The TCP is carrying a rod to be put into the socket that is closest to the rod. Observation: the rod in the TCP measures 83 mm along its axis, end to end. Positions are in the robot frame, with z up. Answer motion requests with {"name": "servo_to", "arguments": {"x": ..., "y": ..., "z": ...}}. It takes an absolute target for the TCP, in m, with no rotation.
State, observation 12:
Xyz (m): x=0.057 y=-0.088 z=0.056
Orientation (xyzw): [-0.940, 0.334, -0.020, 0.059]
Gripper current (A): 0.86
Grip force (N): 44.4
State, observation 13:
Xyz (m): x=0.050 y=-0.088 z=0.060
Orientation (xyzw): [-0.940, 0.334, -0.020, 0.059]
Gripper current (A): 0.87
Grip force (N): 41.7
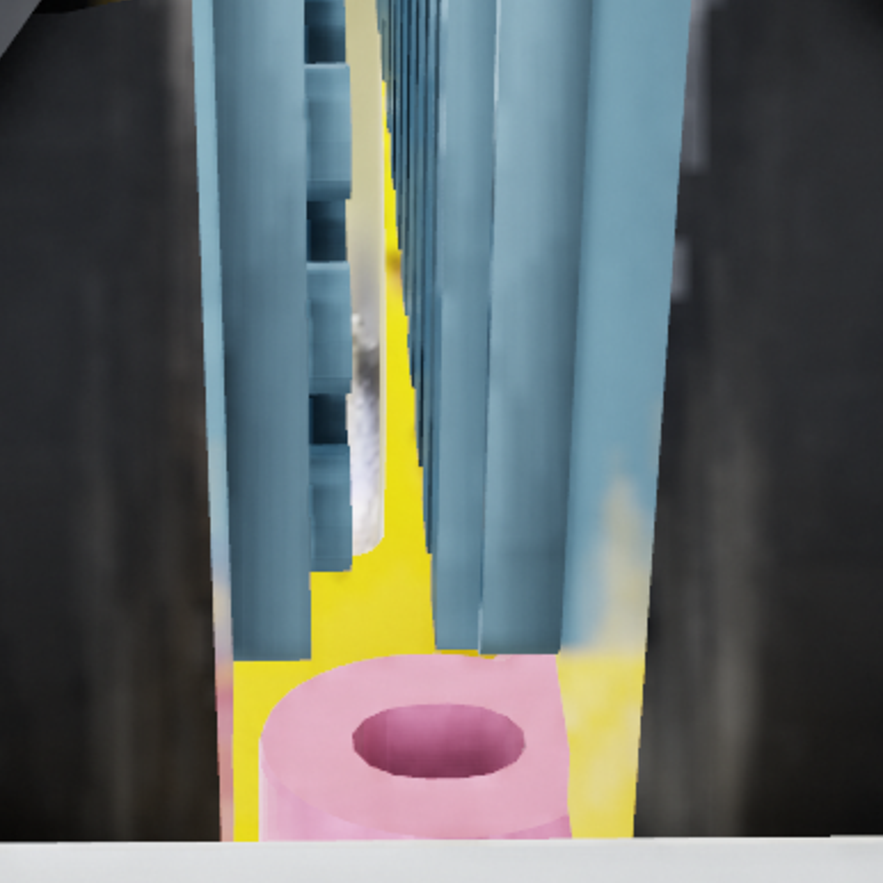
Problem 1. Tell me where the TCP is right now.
x=0.050 y=-0.088 z=0.060
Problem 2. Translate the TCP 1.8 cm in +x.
{"name": "servo_to", "arguments": {"x": 0.068, "y": -0.088, "z": 0.060}}
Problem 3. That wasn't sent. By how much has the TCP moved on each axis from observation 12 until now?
x=-0.007 y=0.000 z=0.004
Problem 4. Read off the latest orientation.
[-0.940, 0.334, -0.020, 0.059]
